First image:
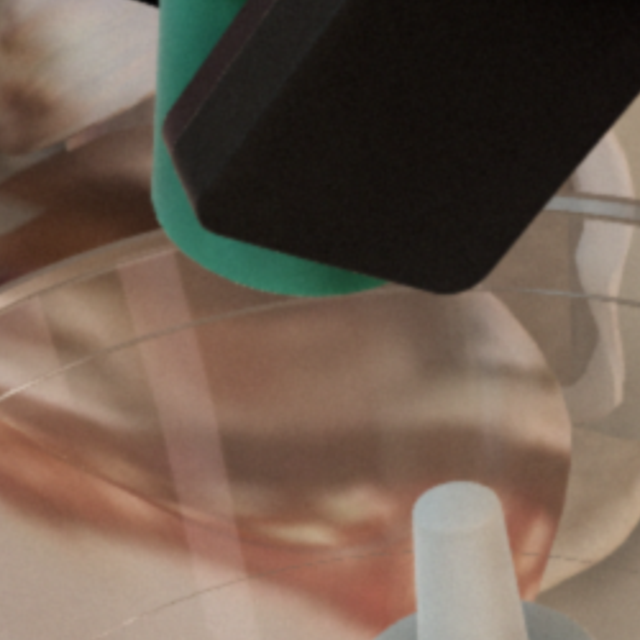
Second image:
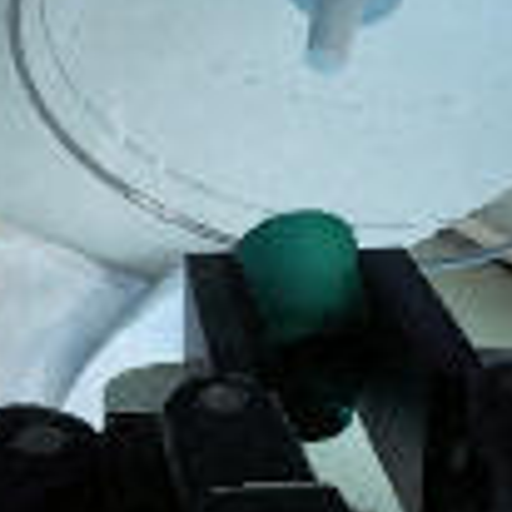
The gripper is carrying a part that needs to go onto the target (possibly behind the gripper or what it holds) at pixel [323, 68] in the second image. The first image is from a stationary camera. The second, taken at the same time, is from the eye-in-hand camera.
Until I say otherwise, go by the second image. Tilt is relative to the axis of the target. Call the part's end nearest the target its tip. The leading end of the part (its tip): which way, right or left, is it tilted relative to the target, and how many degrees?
Left, 15.1°
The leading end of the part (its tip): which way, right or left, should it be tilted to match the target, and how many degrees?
Right, 15.1°
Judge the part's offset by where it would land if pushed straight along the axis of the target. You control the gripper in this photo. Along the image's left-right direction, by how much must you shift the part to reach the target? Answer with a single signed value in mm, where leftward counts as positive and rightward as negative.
+1 mm
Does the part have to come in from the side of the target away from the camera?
Yes
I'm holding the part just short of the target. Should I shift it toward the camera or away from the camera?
I should shift it toward the camera.
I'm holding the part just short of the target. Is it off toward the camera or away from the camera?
It's off away from the camera.
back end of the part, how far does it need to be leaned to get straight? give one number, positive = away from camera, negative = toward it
+7.9°
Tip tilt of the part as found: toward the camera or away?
As found, the tip is tilted 7.9° away from the camera.
